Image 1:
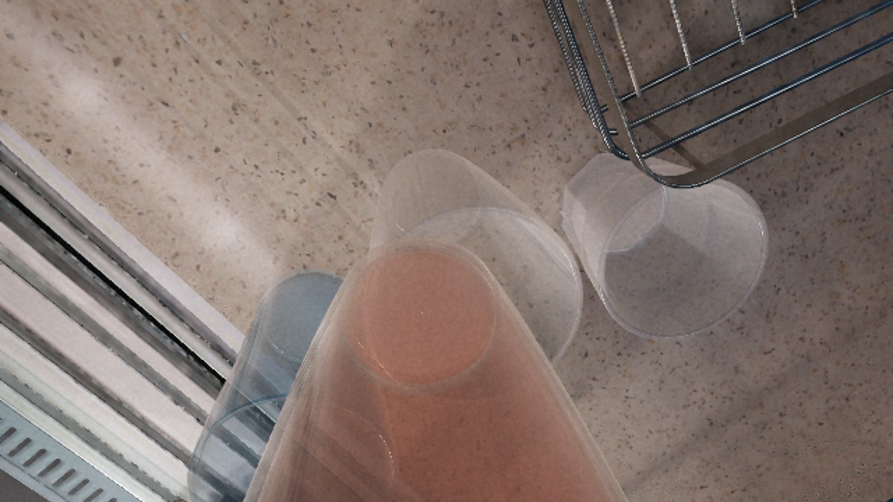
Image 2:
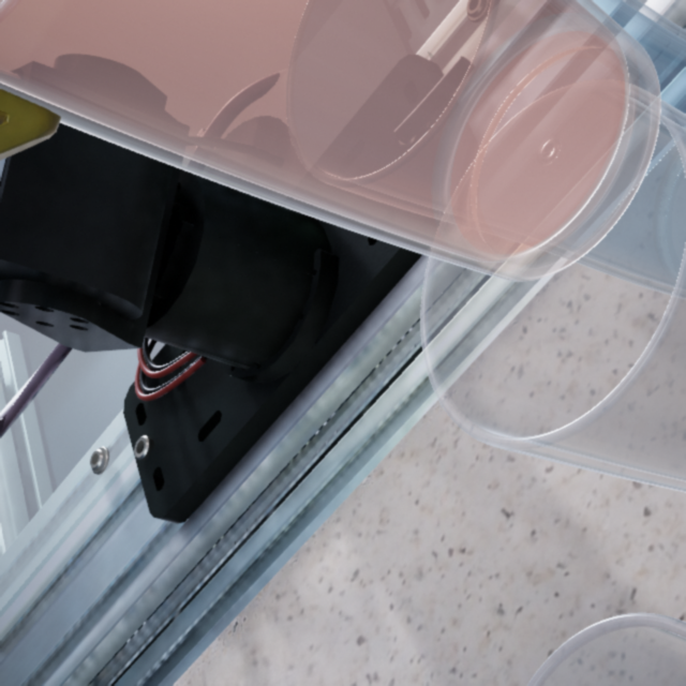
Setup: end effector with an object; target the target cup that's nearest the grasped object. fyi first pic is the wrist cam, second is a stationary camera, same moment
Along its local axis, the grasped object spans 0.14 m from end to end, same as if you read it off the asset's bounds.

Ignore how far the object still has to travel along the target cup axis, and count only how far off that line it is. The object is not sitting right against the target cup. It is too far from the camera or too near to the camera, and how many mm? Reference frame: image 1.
Too near to the camera, by 10.1 mm.
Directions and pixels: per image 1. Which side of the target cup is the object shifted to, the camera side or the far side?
The camera side, 10.1 mm.
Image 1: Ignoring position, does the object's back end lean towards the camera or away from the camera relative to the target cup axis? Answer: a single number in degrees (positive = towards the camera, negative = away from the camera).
1
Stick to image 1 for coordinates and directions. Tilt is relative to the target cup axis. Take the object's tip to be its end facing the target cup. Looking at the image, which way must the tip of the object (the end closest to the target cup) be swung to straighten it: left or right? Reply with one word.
left
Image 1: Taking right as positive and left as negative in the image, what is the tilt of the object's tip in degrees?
4°
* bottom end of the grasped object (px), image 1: (419, 310)
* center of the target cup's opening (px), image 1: (475, 312)
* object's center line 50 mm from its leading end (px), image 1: (424, 390)
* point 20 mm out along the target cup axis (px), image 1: (486, 339)
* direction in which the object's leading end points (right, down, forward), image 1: [-0.07, -0.38, 0.92]
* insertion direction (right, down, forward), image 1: [-0.14, -0.38, 0.92]
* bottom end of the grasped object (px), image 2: (560, 156)
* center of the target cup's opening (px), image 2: (547, 260)
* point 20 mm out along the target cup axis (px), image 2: (479, 232)
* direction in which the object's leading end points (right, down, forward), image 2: [0.75, 0.34, 0.56]
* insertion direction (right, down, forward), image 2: [0.77, 0.27, 0.58]
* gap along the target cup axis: 4.6 mm
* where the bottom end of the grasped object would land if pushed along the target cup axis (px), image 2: (575, 163)
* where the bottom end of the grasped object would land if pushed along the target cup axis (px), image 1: (418, 304)
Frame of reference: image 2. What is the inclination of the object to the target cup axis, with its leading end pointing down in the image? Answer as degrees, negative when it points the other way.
4
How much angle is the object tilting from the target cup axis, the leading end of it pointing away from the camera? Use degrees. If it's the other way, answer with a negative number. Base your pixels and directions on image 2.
-1
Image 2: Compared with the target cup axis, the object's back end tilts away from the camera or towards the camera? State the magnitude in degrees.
away, 1°
